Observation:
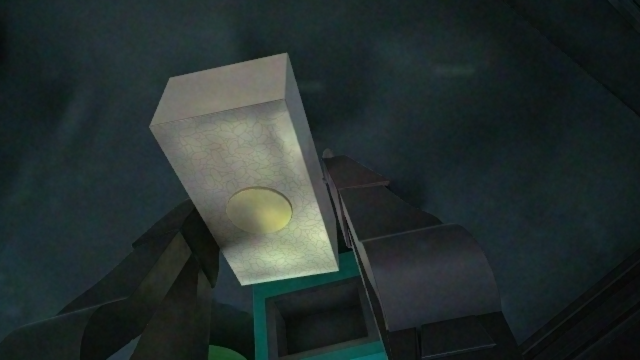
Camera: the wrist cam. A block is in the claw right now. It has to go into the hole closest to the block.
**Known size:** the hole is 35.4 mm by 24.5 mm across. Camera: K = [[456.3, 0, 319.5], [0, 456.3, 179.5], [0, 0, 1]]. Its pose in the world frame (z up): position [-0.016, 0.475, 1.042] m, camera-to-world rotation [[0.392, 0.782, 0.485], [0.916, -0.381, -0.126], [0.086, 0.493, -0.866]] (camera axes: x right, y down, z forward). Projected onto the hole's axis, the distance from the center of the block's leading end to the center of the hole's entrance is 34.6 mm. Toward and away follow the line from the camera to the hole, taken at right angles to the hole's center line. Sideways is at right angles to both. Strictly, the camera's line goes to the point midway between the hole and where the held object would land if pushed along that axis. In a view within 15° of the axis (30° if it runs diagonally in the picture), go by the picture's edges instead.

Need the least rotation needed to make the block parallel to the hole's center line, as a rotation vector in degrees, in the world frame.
[0, 2, 0]
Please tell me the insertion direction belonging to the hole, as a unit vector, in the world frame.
[0.96, -0.16, -0.24]
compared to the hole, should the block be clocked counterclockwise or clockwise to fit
counterclockwise
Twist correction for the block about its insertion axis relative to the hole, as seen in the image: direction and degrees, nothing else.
counterclockwise 6°
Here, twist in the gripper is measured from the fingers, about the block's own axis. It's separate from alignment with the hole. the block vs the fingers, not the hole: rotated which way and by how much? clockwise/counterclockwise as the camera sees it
clockwise, 5°
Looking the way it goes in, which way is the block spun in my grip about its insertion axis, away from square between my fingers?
Clockwise
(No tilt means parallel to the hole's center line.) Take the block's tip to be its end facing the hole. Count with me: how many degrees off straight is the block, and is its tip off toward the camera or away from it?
2 degrees, toward the camera.
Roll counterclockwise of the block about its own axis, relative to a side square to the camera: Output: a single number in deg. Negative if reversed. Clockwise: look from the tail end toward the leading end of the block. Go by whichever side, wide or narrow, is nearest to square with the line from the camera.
-19
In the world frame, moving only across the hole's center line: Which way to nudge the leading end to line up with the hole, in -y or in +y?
+y
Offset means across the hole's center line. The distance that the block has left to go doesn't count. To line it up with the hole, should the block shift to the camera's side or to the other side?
the camera's side
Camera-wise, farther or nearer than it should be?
Farther
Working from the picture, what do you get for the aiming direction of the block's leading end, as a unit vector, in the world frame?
[0.96, -0.16, -0.21]
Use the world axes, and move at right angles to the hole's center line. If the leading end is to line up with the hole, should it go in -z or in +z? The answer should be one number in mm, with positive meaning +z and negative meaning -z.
+8.4
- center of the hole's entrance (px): (318, 318)
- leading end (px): (290, 251)
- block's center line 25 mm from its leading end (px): (270, 204)
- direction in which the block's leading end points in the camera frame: [0.21, 0.71, 0.67]
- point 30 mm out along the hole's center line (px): (301, 276)
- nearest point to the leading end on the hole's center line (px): (297, 269)
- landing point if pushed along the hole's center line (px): (311, 300)
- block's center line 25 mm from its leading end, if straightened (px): (271, 205)
